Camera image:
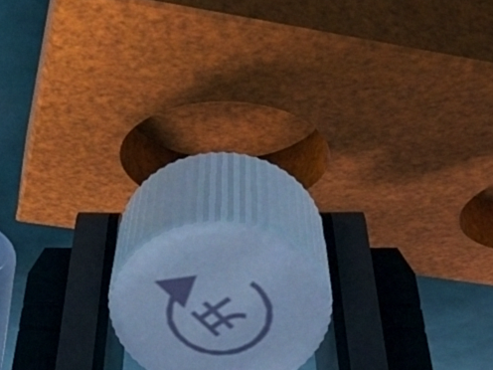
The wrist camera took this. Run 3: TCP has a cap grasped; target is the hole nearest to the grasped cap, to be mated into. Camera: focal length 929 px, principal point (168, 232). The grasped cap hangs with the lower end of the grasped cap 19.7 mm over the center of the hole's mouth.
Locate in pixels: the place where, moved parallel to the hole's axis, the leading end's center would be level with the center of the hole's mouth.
(222, 133)
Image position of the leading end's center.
(221, 240)
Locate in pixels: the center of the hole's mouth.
(224, 160)
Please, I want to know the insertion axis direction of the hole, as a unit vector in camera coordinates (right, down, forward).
[0.04, -0.90, 0.44]
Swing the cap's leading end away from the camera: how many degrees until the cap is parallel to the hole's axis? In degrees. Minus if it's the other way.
-31
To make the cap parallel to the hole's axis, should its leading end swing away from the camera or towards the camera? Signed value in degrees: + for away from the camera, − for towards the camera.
-31
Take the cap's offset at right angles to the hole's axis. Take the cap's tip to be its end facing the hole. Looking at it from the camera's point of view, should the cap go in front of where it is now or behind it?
behind
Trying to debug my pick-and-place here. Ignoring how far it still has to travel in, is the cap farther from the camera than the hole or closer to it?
Closer
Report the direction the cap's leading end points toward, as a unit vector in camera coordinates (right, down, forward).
[0.06, -0.55, 0.83]
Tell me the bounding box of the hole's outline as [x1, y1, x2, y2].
[119, 101, 329, 208]
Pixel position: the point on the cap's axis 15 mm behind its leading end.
(219, 299)
